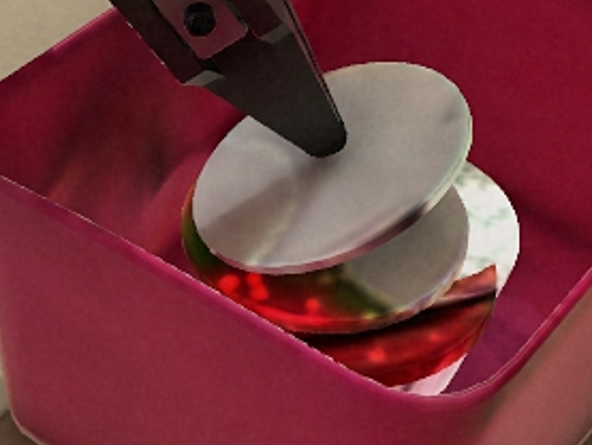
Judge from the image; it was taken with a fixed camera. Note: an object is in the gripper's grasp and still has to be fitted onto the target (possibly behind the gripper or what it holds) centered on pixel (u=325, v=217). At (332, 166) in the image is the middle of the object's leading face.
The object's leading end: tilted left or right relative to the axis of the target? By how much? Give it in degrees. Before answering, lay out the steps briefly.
Leading end at (332, 166)
10 mm back along its center line: (311, 125)
If it were straight, that would be at (335, 122)
The difference has a component of 23.1 px left
At about 5.7 px/mm, that's 23.1 / 5.7 = 4.1 mm
Its back end leans asin(4.1 / 10) = 24° that way, so its leading end points right
Final answer: 24 degrees right
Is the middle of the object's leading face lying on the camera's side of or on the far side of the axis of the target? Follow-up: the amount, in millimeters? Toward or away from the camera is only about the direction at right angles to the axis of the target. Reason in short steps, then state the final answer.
Leading end at (332, 166), target at (325, 217)
Gap along the axis ≈ 12.2 mm
Pushed straight on, it lands at (329, 218)
Its miss has a component of 0.9 px towards the camera
Scale that way ≈ 3.63 px/mm
Offset = 0.9 / 3.63 = 0.2 mm
Final answer: 0.2 mm to the camera's side
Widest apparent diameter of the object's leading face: 296 px
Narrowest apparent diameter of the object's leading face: 173 px
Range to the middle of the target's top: 29.7 cm
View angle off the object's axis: 54 degrees
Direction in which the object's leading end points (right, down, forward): [0.36, 0.77, 0.52]
